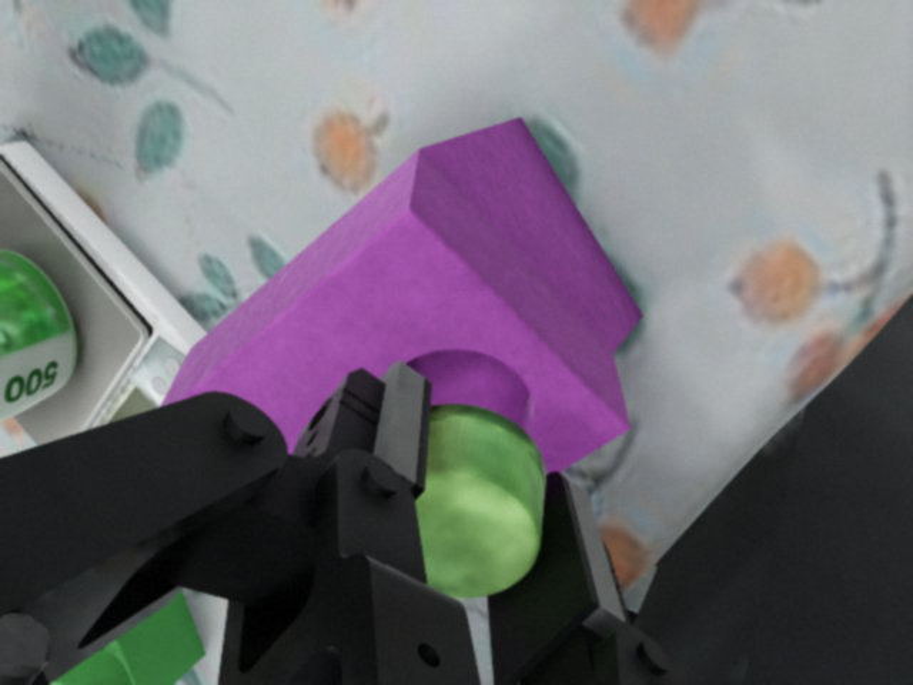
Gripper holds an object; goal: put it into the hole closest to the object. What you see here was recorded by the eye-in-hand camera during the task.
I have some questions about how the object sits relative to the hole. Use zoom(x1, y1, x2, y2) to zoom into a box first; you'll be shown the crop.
zoom(150, 110, 690, 650)
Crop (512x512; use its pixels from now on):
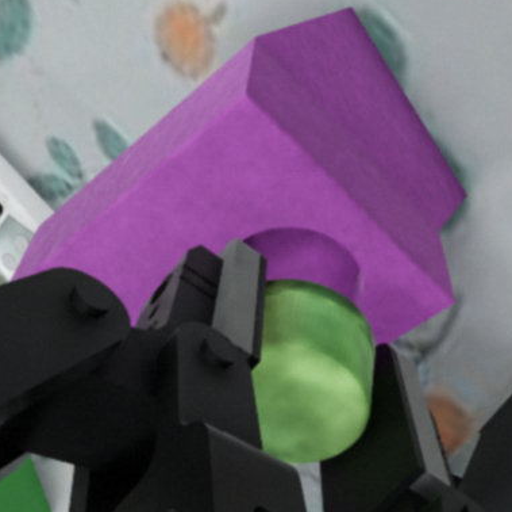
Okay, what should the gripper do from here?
Swing the object's rear end 6° to the right, pivoting on its leading end. Shift the object 1 mm to the left and 13 mm away from the viewer. Then guide it straight in.
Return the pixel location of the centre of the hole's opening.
[290, 287]
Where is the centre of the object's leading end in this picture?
[294, 342]
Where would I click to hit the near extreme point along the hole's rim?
[292, 227]
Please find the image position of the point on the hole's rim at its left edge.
[217, 285]
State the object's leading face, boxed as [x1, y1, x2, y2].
[215, 278, 375, 400]
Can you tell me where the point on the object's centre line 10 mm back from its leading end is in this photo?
[288, 380]
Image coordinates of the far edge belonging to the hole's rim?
[288, 342]
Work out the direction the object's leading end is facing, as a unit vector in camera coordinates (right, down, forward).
[0.12, -0.54, 0.83]
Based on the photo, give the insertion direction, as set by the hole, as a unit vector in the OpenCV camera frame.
[0.03, -0.55, 0.83]
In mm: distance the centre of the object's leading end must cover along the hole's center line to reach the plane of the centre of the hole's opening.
33 mm
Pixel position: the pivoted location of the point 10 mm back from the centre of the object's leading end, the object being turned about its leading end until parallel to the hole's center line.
[293, 380]
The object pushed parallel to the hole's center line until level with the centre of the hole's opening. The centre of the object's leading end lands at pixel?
[297, 242]
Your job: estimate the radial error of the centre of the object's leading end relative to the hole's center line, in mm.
13
